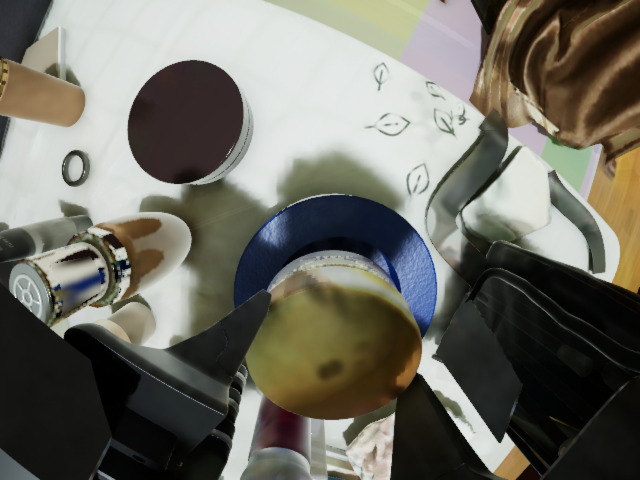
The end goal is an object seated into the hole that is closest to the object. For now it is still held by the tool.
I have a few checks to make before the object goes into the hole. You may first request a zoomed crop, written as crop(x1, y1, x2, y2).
crop(220, 200, 450, 430)
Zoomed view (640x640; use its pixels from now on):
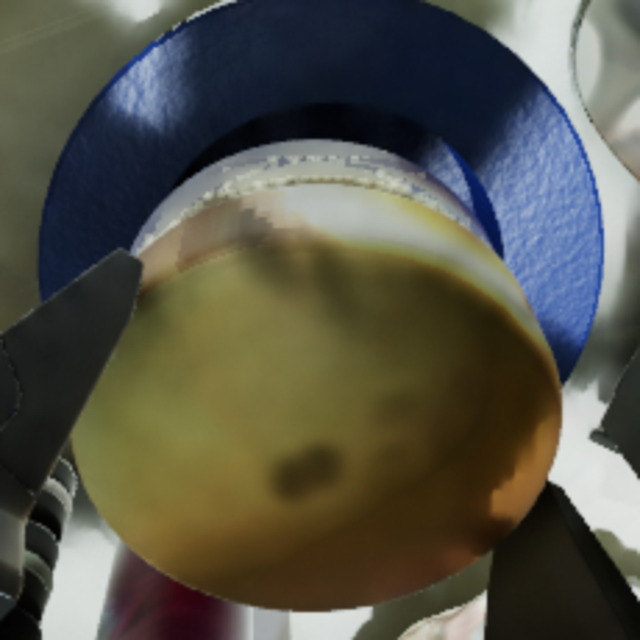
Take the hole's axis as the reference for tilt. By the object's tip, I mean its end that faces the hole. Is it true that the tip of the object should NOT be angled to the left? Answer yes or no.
no
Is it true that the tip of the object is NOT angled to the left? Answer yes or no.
yes
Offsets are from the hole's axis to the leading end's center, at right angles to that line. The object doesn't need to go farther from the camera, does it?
Yes, it does.
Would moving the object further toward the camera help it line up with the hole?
No
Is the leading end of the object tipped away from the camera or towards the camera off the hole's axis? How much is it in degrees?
towards, 9°
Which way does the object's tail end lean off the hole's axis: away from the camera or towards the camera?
away
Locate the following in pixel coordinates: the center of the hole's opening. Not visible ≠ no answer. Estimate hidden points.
[327, 283]
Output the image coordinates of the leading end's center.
[311, 318]
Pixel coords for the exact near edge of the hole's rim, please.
[293, 106]
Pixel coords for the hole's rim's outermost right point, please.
[503, 245]
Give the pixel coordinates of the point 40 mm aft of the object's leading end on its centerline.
[319, 465]
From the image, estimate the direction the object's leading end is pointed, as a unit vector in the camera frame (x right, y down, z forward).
[0.00, -0.31, 0.95]
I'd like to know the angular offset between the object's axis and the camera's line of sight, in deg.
31°
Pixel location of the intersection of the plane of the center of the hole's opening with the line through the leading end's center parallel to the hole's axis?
[305, 282]
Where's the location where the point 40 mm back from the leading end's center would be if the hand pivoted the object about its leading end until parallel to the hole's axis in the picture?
[329, 427]
